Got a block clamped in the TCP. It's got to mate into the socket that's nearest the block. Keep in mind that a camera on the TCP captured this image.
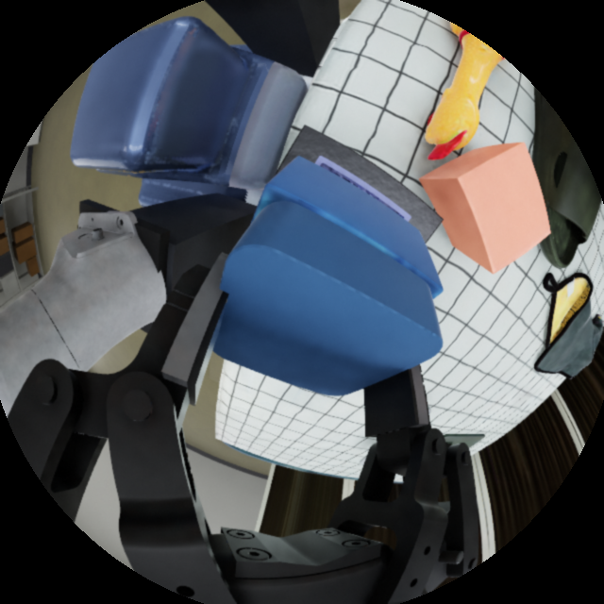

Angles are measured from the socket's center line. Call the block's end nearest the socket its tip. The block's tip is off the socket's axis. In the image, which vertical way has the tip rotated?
Up
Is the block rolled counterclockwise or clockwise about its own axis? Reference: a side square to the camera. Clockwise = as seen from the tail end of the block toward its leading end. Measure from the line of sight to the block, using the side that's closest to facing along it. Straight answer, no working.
clockwise
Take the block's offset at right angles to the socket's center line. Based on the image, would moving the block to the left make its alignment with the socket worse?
Yes
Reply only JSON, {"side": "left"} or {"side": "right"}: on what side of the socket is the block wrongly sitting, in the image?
{"side": "left"}
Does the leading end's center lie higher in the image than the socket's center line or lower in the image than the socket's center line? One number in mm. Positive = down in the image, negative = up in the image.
-0.7
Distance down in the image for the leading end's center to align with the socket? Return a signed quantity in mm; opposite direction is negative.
0.7
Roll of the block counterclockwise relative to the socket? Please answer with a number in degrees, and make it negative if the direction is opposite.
1.0
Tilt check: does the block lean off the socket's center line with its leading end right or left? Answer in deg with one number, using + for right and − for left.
1.6
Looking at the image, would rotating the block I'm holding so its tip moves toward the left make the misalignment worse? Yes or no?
No
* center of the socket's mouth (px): [338, 228]
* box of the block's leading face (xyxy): [251, 154, 420, 304]
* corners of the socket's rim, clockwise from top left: [322, 162], [404, 217], [351, 288], [275, 242]
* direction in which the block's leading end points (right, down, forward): [0.18, -0.74, 0.65]
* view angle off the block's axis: 33.3°
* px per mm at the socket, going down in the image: 1.5
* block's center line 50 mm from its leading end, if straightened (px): [318, 290]
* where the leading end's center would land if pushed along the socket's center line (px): [332, 226]
